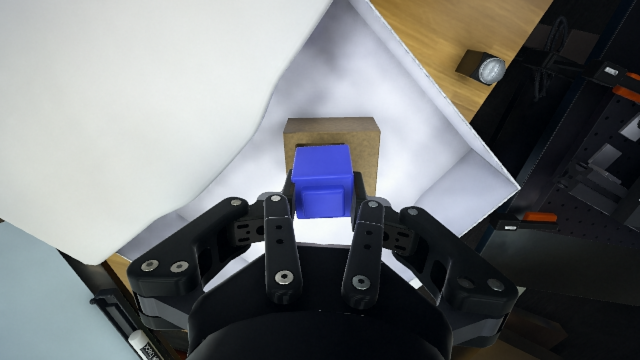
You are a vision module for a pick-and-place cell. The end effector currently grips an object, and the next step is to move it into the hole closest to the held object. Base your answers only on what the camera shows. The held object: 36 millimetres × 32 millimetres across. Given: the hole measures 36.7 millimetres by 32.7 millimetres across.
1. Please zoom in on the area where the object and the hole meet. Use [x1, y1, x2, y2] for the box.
[290, 120, 400, 230]
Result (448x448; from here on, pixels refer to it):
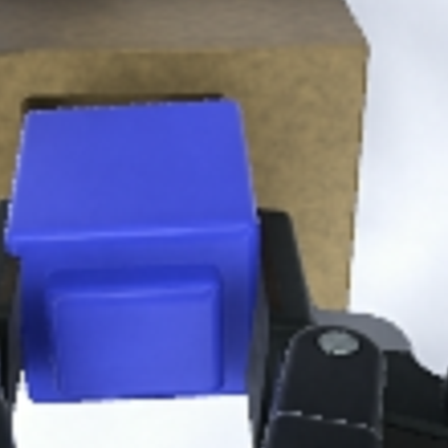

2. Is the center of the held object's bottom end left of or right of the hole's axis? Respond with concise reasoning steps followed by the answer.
Leading end at x=136, y=183, hole at x=125, y=177
Gap along the axis ≈ 11.9 mm
Pushed straight in, it lands at x=136, y=155
Its miss has a component of 11.3 px right
Scale that way ≈ 5.46 px/mm
Offset = 11.3 / 5.46 = 2.1 mm
Answer: right

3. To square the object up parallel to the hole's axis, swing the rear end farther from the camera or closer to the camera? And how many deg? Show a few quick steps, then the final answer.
Leading end at x=136, y=183
30 mm back along its center line: x=136, y=284
If it were straight, that would be at x=137, y=268
The difference has a component of 16.9 px farther from the camera
At about 5.71 px/mm, that's 16.9 / 5.71 = 3.0 mm
Its rear end leans asin(3.0 / 30) = 6° that way, so its leading end points closer to the camera
Answer: closer, 6 degrees

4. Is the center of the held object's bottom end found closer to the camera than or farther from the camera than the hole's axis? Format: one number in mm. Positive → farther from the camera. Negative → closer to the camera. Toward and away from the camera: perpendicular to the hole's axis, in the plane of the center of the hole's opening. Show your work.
Leading end at x=136, y=183, hole at x=125, y=177
Gap along the axis ≈ 11.9 mm
Pushed straight in, it lands at x=136, y=155
Its miss has a component of 22.4 px closer to the camera
Scale that way ≈ 4.98 px/mm
Offset = 22.4 / 4.98 = 4.5 mm
Answer: -4.5

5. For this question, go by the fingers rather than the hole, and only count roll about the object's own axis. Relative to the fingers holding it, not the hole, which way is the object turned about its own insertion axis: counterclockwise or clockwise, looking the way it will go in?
Counterclockwise

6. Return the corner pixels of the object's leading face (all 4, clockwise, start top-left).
x=23, y=107, x=239, y=95, x=241, y=254, x=43, y=264

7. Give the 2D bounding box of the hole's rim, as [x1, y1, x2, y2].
[20, 92, 227, 257]

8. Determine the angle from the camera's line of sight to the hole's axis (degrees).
25 degrees

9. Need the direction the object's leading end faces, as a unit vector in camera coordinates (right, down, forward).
[0.01, -0.56, 0.83]
